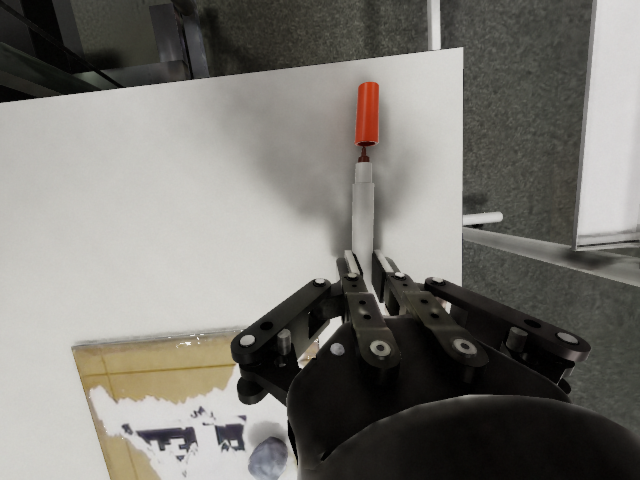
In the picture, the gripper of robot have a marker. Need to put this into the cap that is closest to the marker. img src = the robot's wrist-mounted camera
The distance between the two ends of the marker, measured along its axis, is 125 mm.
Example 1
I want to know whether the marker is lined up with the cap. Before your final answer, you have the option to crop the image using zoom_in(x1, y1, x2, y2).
zoom_in(310, 110, 410, 210)
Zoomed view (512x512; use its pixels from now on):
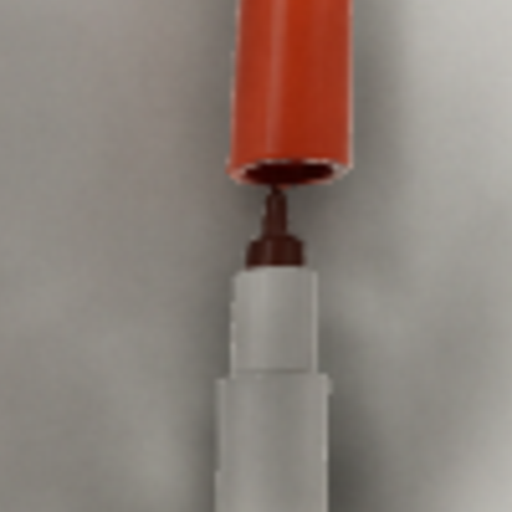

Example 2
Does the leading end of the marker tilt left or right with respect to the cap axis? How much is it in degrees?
1° left
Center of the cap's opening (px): (288, 173)
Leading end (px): (276, 182)
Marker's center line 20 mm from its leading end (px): (273, 333)
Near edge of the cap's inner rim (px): (289, 162)
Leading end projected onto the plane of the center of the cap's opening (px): (276, 174)
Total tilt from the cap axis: 3°
